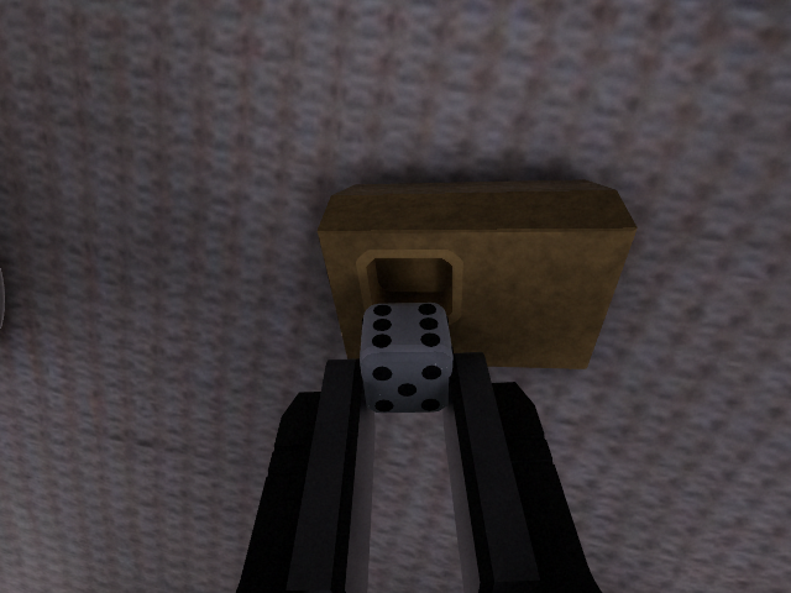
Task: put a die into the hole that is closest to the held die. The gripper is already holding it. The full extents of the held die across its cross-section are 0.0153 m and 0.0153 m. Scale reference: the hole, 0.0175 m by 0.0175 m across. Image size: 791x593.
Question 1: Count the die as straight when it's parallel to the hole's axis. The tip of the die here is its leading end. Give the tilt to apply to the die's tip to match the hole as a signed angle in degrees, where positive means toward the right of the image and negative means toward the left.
+5°
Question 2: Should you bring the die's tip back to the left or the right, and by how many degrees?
The right, 5°
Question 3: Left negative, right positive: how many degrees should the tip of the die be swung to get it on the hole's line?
5°
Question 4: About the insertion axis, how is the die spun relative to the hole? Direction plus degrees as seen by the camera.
CW 3°
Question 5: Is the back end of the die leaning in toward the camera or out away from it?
toward
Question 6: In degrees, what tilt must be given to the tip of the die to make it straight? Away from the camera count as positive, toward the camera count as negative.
-7°
